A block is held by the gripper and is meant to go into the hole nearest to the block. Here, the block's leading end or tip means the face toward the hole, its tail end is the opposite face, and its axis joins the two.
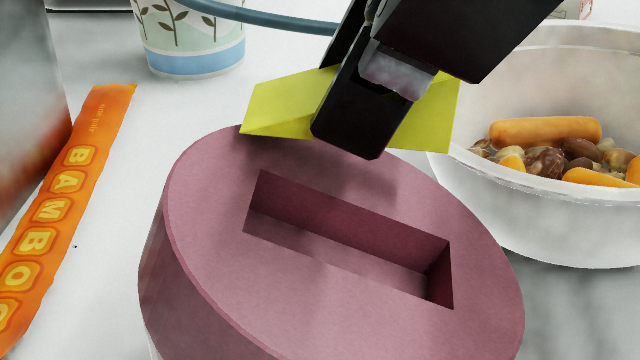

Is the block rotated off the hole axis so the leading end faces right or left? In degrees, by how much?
right, 17°

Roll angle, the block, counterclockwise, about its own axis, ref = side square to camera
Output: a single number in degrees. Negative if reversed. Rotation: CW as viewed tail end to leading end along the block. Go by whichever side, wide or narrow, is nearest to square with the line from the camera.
-1

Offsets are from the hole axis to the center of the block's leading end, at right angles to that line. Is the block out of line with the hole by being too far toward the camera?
No

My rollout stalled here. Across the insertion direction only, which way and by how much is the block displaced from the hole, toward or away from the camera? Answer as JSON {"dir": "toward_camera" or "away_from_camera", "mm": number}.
{"dir": "away_from_camera", "mm": 30.0}
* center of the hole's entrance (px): (353, 236)
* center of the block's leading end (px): (346, 118)
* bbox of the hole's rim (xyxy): [240, 168, 453, 310]
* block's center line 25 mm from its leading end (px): (352, 42)
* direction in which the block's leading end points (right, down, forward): [-0.06, 0.82, 0.58]
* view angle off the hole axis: 54°
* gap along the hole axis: 16.9 mm
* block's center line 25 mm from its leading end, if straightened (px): (379, 48)
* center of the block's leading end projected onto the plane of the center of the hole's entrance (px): (325, 160)
